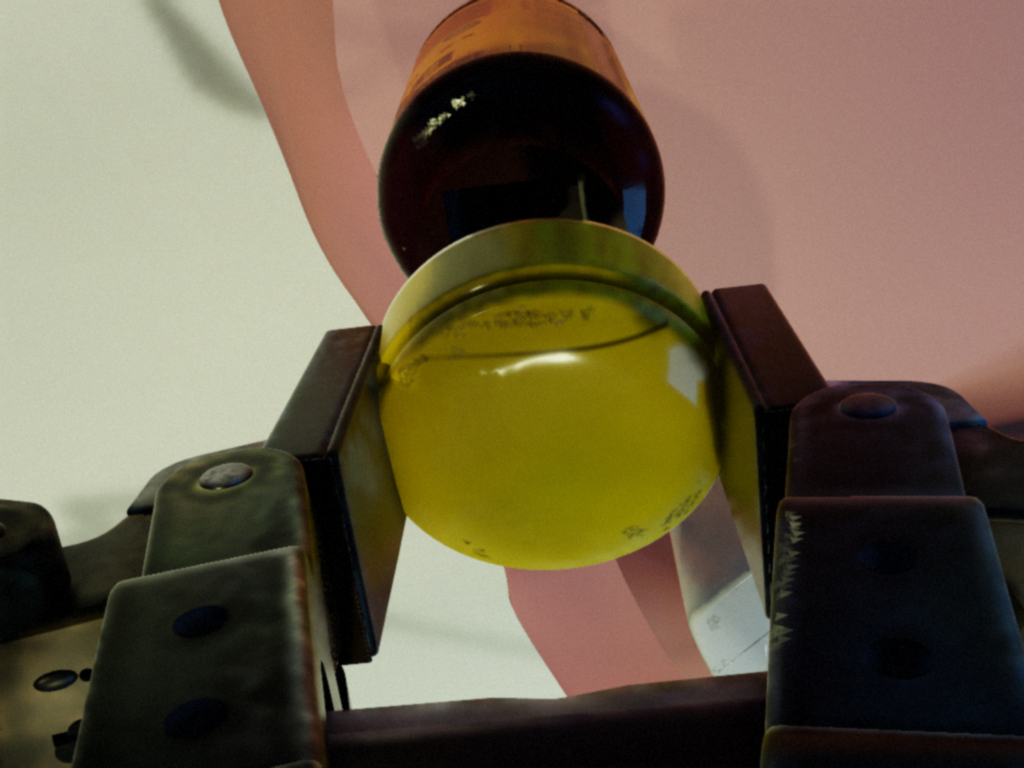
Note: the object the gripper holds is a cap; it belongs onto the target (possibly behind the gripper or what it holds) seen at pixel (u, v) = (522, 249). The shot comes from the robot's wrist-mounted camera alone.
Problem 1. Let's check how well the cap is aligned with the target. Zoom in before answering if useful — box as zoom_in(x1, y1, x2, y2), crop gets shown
zoom_in(290, 110, 830, 650)
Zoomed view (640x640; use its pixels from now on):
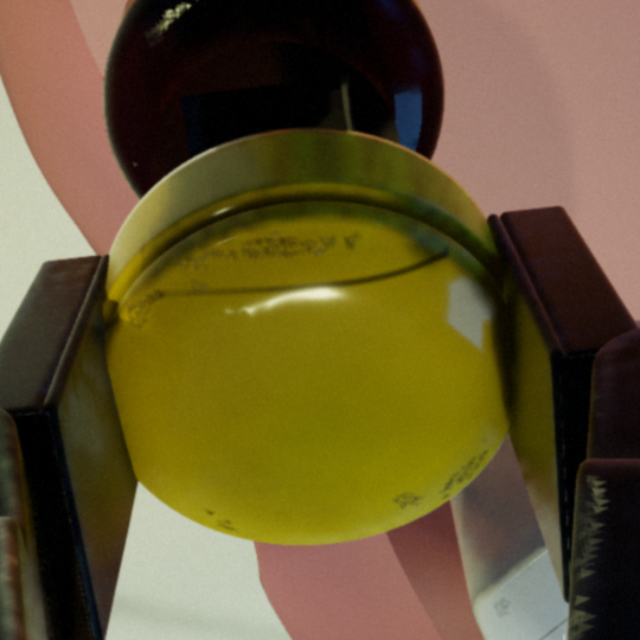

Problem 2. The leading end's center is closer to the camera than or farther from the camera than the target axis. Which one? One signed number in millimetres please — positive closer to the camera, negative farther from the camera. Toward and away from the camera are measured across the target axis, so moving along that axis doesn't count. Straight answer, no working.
-0.4

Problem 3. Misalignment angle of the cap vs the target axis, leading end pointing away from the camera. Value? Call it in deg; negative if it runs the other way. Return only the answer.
-11
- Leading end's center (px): [303, 305]
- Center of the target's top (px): [275, 165]
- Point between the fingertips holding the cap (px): [307, 326]
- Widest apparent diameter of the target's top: 252 px
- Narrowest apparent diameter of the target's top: 237 px
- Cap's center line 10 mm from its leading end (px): [309, 367]
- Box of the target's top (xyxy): [150, 42, 400, 279]
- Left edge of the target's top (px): [149, 172]
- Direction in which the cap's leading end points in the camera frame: [-0.04, -0.59, 0.80]
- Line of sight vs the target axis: 19°
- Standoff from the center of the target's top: 41.2 mm
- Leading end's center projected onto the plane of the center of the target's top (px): [293, 167]
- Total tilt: 11°
